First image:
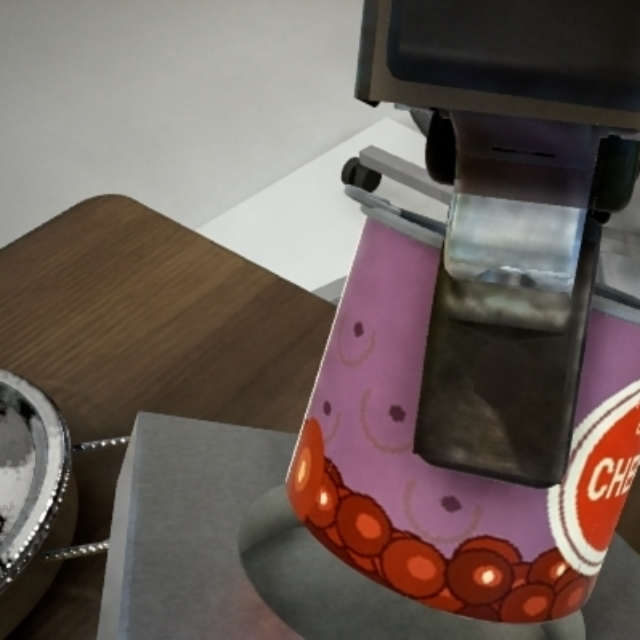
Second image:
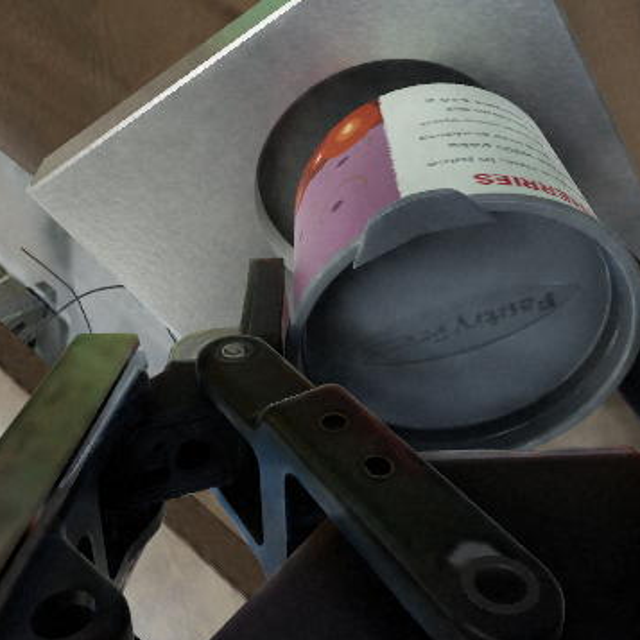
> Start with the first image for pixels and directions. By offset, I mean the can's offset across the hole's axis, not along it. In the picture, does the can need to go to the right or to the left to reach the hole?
It needs to go to the left.

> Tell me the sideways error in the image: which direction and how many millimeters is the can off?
Right, 1.3 mm

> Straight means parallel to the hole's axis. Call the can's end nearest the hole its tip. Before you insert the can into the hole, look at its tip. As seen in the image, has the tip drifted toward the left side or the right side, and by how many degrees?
The left side, 2 degrees

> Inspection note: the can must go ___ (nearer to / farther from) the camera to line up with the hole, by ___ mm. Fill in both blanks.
Nearer to, 7.8 mm
